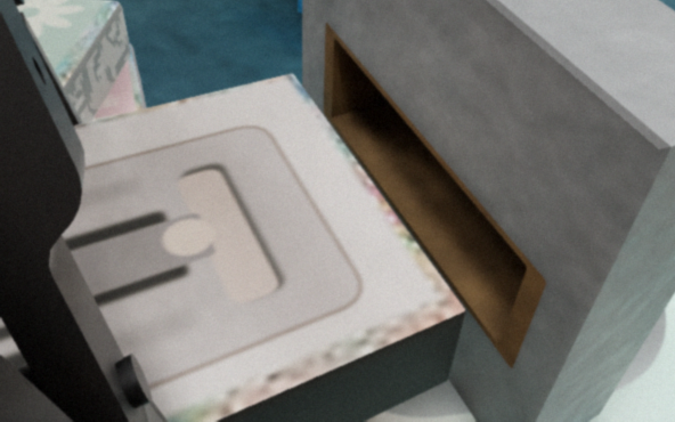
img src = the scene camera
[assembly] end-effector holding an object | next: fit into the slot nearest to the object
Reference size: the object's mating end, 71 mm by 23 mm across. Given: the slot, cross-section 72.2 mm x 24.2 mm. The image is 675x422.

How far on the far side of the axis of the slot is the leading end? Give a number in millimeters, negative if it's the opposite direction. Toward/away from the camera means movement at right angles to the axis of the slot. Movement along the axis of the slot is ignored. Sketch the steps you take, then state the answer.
Leading end at (364,211), slot at (409,177)
Gap along the axis ≈ 10.5 mm
Pushed straight in, it lands at (408,196)
Its miss has a component of 7.1 px farther from the camera
Scale that way ≈ 1.99 px/mm
Offset = 7.1 / 1.99 = 3.6 mm
Final answer: 3.6
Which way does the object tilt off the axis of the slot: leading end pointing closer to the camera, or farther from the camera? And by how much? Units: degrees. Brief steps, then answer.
If it were straight, the object would be seen about 69° from end-on
It's seen about 70° from end-on
Its rear end leans 70 - 69 = 1° farther from the camera, so its leading end points closer to the camera
Final answer: closer, 1°
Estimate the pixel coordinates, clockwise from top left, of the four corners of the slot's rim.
(334,37), (527,266), (499,345), (331,118)
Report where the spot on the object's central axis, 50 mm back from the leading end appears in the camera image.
(104,308)
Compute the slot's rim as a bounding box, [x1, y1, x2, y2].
[331, 37, 527, 345]
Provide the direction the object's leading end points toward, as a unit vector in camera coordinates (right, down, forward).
[0.84, -0.29, 0.46]
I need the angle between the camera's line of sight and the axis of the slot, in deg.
65°
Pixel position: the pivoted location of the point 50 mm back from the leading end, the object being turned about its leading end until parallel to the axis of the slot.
(103,306)
